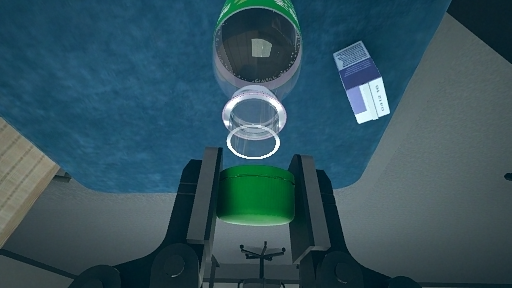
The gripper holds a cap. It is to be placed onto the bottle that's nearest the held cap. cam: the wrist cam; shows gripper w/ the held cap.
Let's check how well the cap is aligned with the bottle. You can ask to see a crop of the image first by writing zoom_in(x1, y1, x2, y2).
zoom_in(200, 80, 350, 230)
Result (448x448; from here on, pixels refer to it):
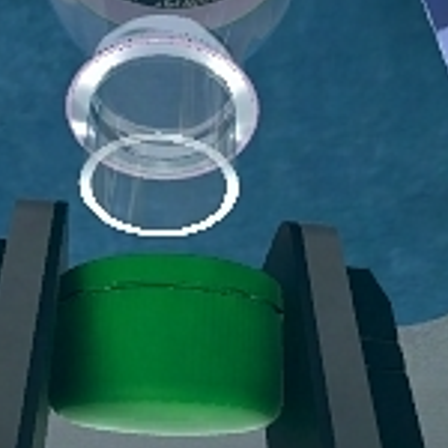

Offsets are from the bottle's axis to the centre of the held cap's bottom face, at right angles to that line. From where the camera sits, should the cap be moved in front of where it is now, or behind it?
behind

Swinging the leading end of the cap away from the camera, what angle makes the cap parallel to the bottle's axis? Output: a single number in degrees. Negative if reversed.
15

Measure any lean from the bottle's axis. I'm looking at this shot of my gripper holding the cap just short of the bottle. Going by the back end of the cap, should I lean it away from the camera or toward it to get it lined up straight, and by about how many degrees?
Toward the camera, 15°
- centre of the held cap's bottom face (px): (168, 291)
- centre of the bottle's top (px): (158, 189)
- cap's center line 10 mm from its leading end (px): (166, 365)
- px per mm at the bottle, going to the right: 6.3
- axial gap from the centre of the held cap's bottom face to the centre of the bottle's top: 2.0 cm
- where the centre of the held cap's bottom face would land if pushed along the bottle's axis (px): (172, 182)
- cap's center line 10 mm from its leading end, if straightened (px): (166, 358)
